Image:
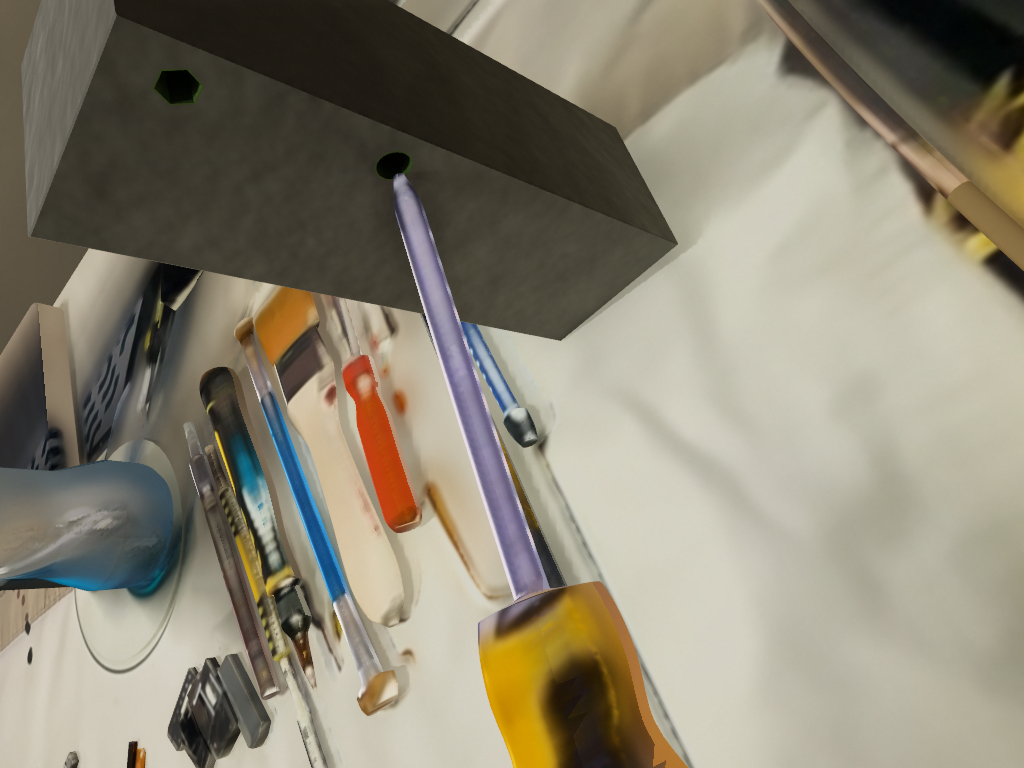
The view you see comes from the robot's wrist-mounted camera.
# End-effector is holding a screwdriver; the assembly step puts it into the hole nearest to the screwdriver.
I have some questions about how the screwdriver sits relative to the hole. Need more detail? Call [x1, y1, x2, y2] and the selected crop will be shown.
[300, 130, 490, 320]
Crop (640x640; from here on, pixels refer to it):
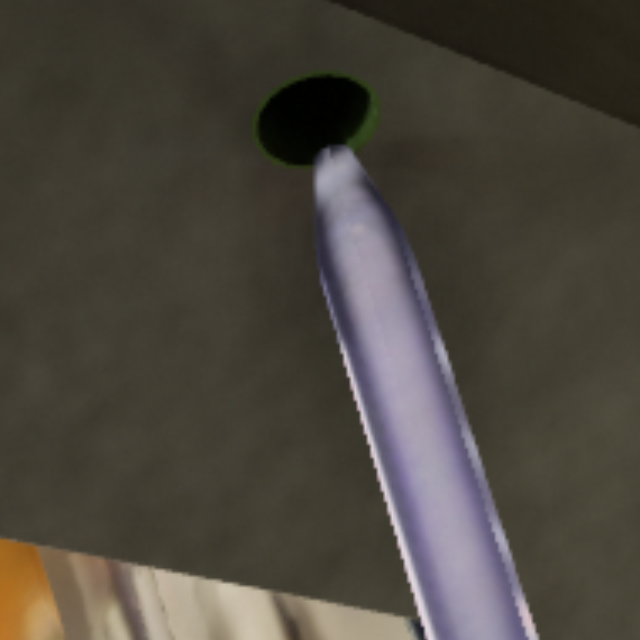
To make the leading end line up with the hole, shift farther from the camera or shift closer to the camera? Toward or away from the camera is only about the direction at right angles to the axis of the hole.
closer
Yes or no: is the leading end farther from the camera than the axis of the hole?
yes
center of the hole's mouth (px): (317, 121)
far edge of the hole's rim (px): (331, 162)
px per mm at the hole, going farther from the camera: 13.2
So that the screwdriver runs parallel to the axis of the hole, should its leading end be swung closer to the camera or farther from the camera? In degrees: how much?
2.5° farther
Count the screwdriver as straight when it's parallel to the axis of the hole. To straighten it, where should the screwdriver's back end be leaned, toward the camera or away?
It should be leaned toward the camera.
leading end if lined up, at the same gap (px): (321, 134)
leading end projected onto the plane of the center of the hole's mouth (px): (329, 145)
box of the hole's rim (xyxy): [257, 75, 376, 166]
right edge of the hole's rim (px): (374, 102)
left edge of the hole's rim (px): (259, 139)
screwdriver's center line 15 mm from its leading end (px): (401, 372)
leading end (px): (334, 158)
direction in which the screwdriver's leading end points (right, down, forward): [-0.30, -0.87, 0.38]
